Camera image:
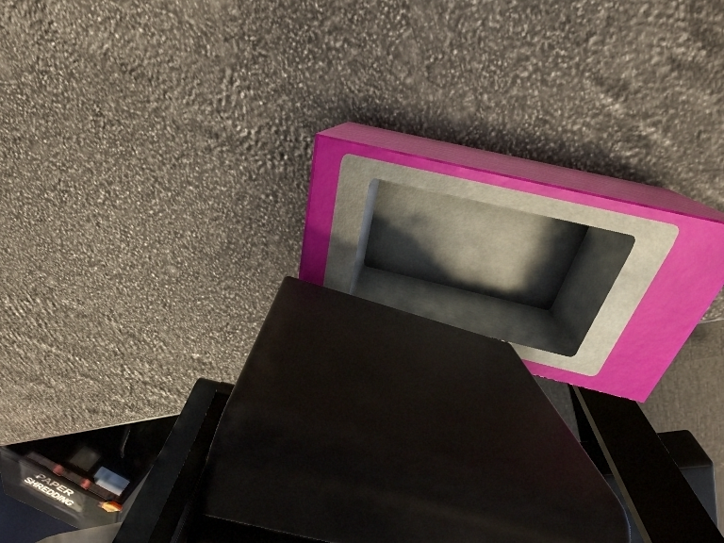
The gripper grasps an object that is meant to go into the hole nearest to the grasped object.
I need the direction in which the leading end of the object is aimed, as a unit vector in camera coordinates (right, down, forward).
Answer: [-0.01, -0.35, 0.94]
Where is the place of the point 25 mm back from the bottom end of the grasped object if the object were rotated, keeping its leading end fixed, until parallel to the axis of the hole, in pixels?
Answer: (367, 428)
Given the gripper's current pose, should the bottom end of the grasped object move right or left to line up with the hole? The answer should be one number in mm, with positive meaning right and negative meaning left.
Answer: 27.2
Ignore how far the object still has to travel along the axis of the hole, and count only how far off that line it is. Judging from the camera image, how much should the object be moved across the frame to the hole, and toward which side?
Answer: 27.2 mm toward the right
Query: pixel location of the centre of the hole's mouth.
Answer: (477, 272)
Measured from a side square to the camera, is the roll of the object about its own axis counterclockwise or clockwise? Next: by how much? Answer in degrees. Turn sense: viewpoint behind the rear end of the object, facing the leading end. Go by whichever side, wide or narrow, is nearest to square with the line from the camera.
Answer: 25 degrees clockwise
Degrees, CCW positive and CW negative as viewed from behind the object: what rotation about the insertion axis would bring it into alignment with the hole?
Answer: 8°
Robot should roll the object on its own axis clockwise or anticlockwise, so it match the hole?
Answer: anticlockwise
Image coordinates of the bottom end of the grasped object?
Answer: (380, 365)
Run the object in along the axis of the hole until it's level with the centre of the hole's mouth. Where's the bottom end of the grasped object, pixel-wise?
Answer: (385, 344)
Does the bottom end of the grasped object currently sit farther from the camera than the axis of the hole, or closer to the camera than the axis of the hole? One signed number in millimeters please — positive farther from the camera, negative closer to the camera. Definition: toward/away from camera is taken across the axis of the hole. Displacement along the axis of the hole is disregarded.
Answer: 27.7
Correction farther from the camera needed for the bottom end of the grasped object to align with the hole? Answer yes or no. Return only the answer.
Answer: no
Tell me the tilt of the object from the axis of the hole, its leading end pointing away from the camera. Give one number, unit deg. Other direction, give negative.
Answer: 4
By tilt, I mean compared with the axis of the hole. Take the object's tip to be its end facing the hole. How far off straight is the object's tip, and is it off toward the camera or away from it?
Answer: 4°, away from the camera
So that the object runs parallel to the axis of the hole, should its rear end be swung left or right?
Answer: left
